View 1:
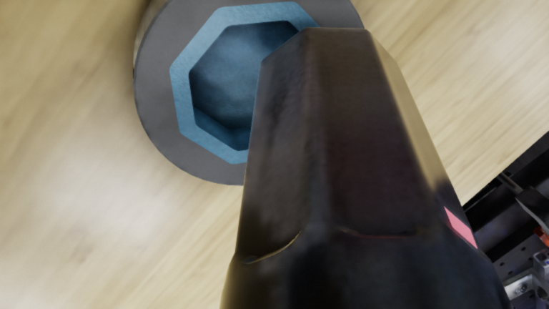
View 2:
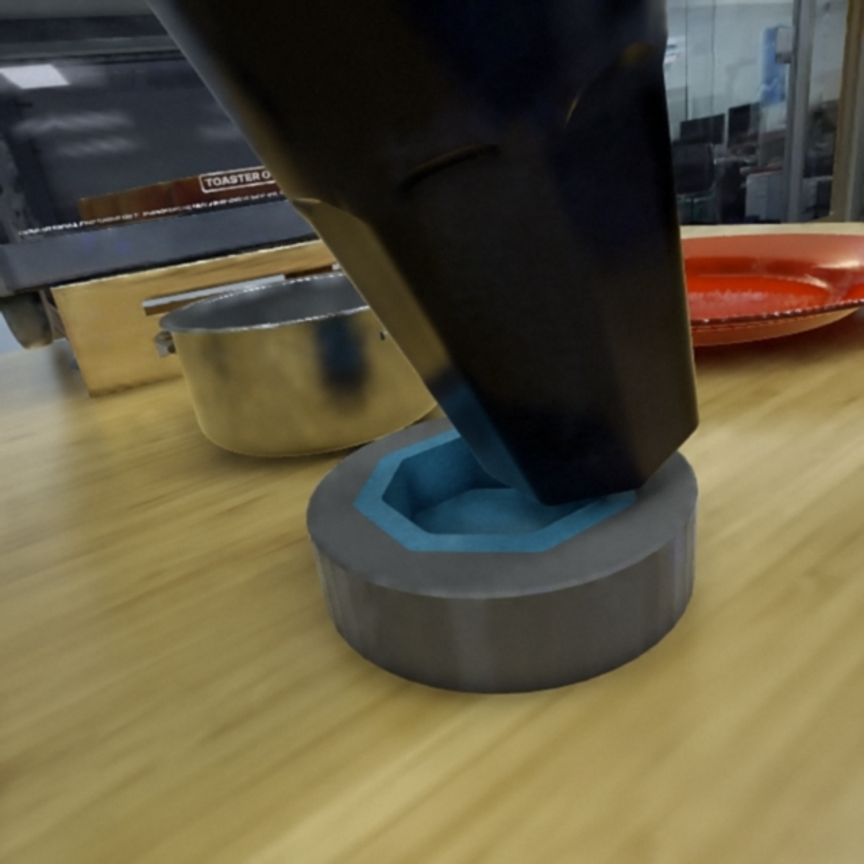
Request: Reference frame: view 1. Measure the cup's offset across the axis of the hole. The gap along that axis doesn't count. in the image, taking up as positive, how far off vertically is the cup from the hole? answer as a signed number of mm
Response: +5.8 mm

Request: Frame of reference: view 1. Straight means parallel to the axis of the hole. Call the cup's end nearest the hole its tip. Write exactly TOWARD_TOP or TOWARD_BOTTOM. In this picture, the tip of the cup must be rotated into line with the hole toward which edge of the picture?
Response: TOWARD_BOTTOM

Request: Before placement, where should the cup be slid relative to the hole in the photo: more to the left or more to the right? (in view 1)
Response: It should be slid more to the left.

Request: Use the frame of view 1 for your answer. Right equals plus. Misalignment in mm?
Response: 23.0 mm

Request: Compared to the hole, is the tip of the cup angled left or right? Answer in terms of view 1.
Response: Right.
